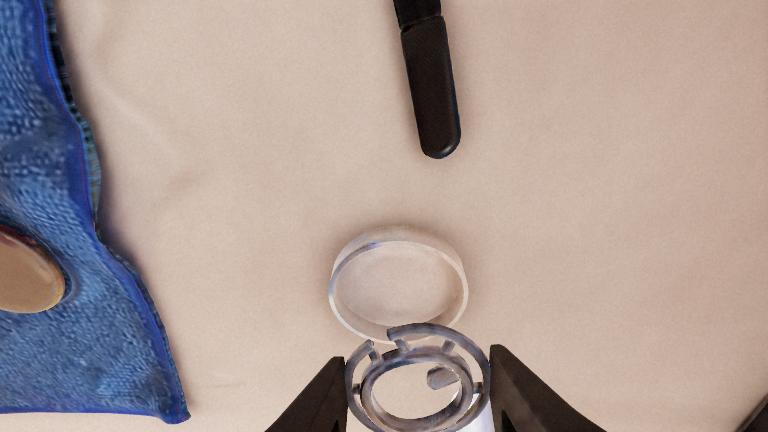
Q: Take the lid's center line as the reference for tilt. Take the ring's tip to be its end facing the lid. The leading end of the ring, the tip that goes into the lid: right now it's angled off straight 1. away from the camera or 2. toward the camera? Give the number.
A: 1
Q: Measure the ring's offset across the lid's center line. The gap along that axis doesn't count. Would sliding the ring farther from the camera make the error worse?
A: No
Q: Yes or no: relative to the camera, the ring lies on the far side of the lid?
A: No
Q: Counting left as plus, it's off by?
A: -4.0 mm
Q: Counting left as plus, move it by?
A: 4.0 mm
